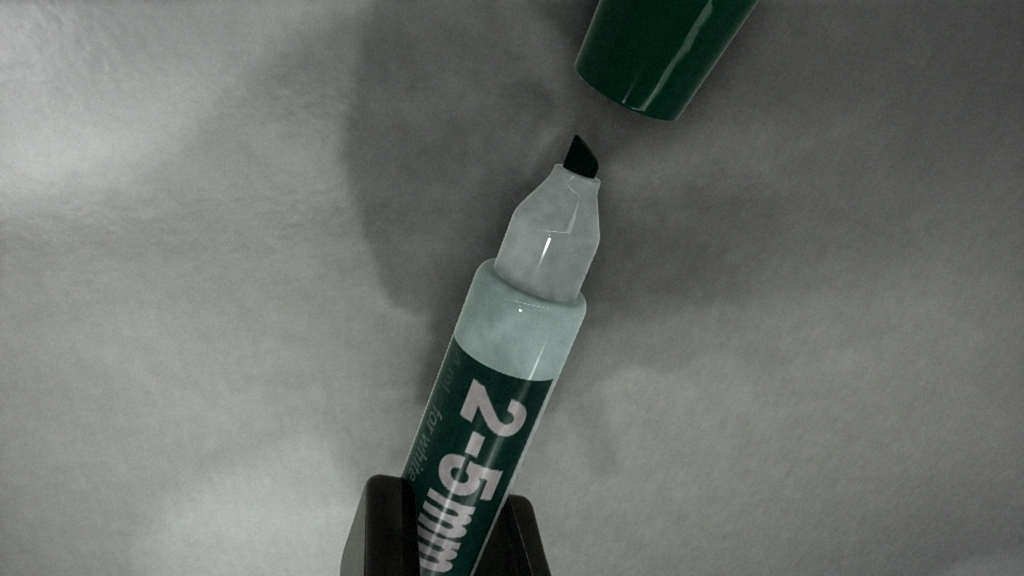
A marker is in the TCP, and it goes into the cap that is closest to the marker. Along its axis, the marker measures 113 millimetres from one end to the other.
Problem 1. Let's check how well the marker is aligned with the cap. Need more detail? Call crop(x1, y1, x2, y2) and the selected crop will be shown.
crop(440, 50, 790, 400)
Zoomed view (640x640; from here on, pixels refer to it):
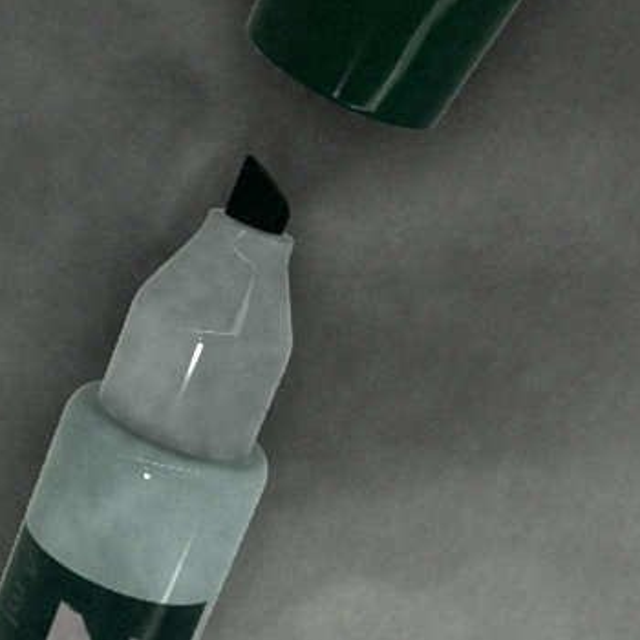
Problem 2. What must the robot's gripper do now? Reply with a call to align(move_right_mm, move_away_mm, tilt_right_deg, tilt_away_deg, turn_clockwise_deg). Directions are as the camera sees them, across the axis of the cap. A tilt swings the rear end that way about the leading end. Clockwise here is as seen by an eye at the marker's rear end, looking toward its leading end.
align(2.1, 0.9, -6, 13, 0)
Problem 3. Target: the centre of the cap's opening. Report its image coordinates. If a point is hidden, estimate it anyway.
(340, 75)
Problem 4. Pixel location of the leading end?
(264, 160)
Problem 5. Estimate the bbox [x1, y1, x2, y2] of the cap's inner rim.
[257, 29, 423, 124]
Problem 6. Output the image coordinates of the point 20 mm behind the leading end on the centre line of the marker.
(170, 398)
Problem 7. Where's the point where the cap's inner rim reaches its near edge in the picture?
(330, 97)
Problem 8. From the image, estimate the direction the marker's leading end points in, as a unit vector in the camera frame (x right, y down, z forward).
[0.34, -0.89, -0.32]
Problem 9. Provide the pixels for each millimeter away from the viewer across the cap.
3.3
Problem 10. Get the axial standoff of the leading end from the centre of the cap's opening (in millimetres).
7.9
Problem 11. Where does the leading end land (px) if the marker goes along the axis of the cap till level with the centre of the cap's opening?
(313, 64)
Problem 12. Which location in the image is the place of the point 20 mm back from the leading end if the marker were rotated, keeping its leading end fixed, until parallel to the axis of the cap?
(156, 369)
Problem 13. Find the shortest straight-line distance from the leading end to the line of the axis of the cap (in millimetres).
2.3
